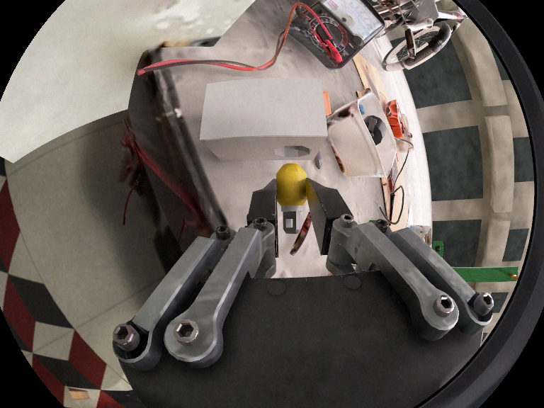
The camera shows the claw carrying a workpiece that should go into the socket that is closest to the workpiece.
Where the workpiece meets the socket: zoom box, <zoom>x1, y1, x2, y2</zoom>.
<zoom>220, 90, 380, 250</zoom>
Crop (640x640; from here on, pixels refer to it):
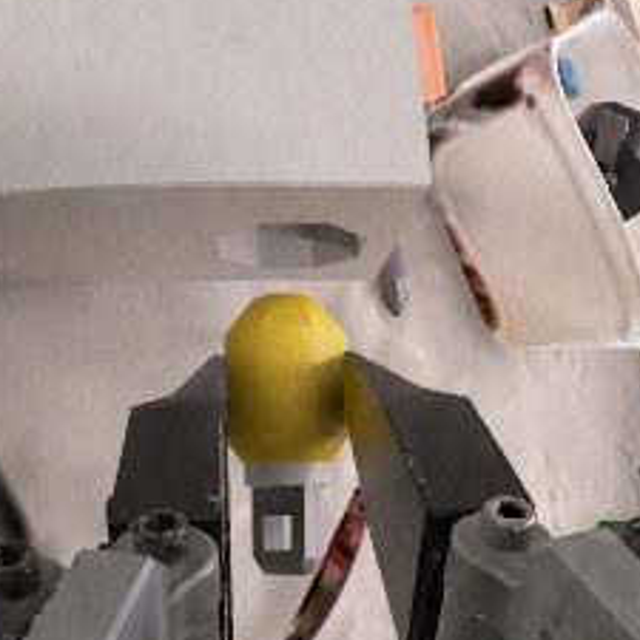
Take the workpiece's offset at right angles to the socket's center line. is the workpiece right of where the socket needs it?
no
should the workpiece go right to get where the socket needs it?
yes
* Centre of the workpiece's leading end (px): (283, 300)
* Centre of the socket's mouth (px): (290, 247)
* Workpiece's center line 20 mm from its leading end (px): (285, 416)
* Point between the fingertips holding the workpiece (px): (282, 366)
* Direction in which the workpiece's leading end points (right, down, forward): [-0.01, -1.00, 0.07]
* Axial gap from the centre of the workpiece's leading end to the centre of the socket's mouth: 10.0 mm
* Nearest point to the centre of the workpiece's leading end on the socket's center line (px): (292, 302)
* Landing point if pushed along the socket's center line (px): (281, 245)
